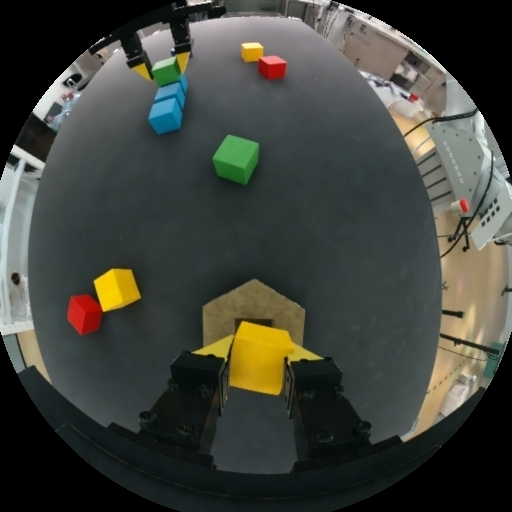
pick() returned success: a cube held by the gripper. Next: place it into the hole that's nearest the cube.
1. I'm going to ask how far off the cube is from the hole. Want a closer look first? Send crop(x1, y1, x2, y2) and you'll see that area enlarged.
crop(220, 290, 330, 400)
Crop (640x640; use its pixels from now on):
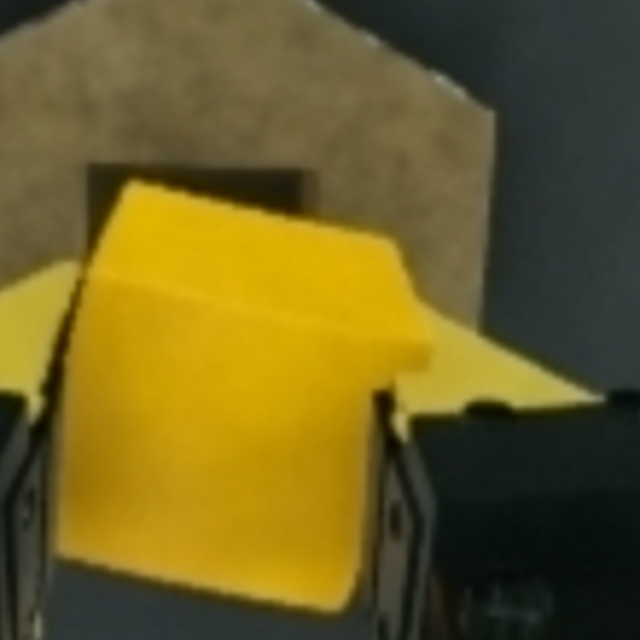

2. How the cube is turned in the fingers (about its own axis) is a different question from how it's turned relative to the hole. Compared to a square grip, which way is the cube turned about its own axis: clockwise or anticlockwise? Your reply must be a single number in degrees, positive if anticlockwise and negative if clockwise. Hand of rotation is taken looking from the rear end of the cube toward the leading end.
-11

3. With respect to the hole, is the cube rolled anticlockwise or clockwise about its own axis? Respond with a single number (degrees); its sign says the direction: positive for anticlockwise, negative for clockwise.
-11

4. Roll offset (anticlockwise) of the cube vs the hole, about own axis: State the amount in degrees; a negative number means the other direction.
-11

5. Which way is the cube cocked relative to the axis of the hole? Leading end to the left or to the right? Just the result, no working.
right
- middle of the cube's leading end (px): [229, 331]
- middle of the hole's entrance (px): [193, 279]
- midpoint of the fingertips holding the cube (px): [223, 357]
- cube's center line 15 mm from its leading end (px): [226, 388]
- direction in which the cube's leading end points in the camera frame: [0.04, 0.10, 0.99]
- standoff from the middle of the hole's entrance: 18.7 mm
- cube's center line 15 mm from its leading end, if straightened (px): [236, 389]
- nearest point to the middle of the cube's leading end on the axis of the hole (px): [195, 335]
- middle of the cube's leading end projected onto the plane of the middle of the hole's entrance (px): [223, 275]
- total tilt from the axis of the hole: 4°
